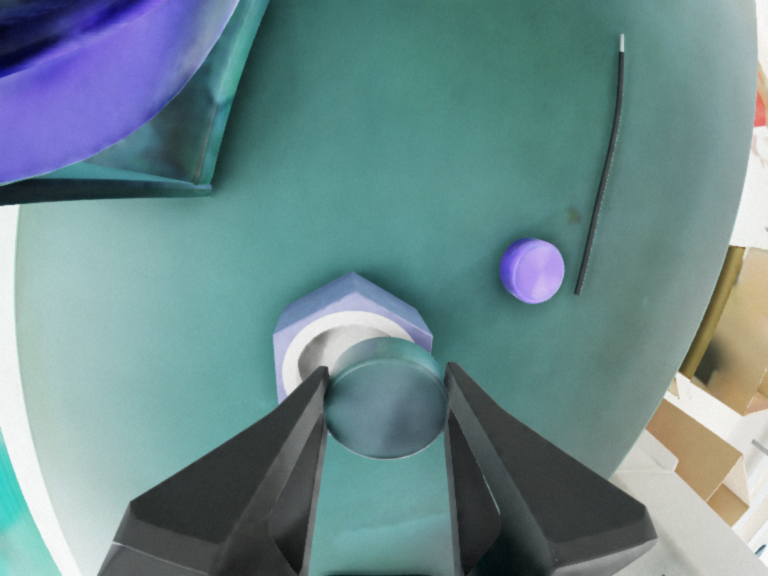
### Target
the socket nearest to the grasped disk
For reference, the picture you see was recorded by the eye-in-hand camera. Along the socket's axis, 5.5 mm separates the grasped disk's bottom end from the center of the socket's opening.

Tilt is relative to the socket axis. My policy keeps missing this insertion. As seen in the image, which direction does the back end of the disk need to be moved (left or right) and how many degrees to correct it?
Right, 7 degrees
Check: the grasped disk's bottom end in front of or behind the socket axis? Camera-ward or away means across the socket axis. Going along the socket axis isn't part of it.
Behind
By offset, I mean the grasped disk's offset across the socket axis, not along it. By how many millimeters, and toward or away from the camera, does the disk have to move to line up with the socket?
3 mm toward the camera.
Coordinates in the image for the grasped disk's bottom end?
(385, 388)
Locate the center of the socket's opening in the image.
(353, 377)
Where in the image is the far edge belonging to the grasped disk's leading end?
(392, 432)
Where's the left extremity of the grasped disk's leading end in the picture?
(329, 393)
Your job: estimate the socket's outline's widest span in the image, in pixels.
114
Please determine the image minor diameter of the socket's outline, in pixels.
98
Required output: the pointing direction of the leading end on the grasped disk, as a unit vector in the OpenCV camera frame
[0.00, -0.28, 0.96]
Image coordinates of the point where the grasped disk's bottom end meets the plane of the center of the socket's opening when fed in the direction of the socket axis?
(383, 380)
